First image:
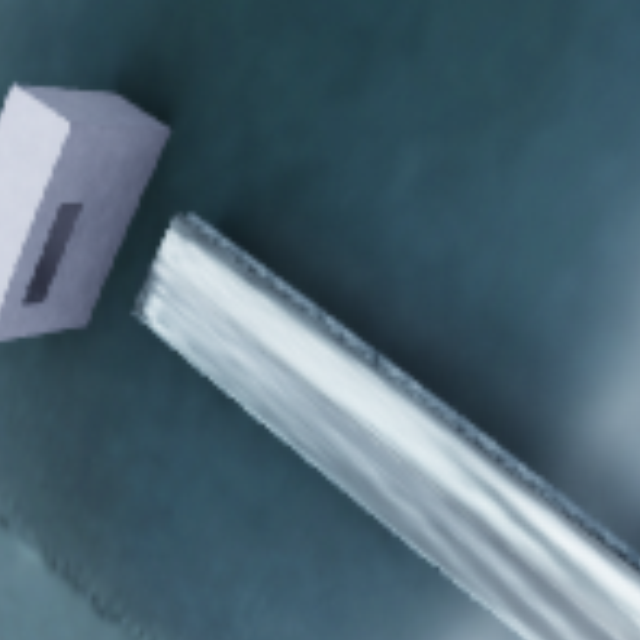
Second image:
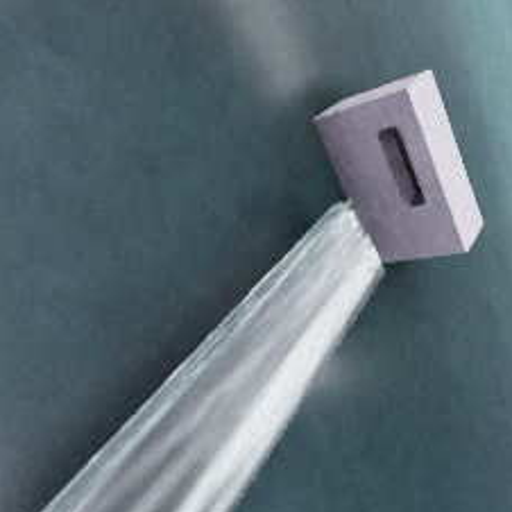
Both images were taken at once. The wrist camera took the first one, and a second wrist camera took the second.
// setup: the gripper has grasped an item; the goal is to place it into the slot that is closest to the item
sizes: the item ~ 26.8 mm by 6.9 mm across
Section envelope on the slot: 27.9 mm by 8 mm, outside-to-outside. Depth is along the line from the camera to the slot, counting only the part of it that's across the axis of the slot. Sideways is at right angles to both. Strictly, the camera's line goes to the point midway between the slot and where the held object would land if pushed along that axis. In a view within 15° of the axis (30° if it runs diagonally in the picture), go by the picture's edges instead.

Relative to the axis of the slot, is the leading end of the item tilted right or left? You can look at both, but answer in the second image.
left
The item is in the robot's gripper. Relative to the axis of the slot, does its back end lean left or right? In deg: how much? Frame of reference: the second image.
right, 2 deg
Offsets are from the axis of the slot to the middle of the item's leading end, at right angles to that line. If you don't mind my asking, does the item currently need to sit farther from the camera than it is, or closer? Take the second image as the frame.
closer
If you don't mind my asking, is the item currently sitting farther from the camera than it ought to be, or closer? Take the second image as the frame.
farther
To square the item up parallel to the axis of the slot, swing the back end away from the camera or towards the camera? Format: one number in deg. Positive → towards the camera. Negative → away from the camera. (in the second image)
-4
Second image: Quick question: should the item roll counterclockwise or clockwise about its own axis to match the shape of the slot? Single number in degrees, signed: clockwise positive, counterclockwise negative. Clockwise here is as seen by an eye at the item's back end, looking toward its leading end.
0
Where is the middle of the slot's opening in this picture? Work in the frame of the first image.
[52, 254]
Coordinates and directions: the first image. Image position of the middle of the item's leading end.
[162, 263]
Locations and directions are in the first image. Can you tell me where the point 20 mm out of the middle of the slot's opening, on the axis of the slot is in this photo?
[108, 298]
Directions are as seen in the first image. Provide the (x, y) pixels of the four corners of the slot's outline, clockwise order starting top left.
[61, 203], [84, 202], [43, 302], [21, 306]
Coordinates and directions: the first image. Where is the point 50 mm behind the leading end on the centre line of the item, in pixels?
[319, 388]
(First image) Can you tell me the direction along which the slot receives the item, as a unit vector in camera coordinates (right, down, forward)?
[-0.78, -0.58, 0.23]
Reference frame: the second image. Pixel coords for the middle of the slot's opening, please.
[401, 168]
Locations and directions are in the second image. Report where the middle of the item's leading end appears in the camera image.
[360, 238]
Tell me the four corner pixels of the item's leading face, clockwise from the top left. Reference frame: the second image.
[334, 202], [353, 197], [386, 273], [367, 276]
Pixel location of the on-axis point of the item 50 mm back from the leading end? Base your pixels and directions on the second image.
[282, 339]
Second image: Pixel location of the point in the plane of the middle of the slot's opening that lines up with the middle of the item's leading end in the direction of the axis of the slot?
[391, 203]
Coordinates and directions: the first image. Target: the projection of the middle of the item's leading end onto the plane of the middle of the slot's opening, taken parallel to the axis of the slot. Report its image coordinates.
[92, 211]
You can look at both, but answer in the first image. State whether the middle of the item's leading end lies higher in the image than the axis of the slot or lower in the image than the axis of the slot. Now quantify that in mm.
higher, 14 mm
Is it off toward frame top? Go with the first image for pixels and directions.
Yes
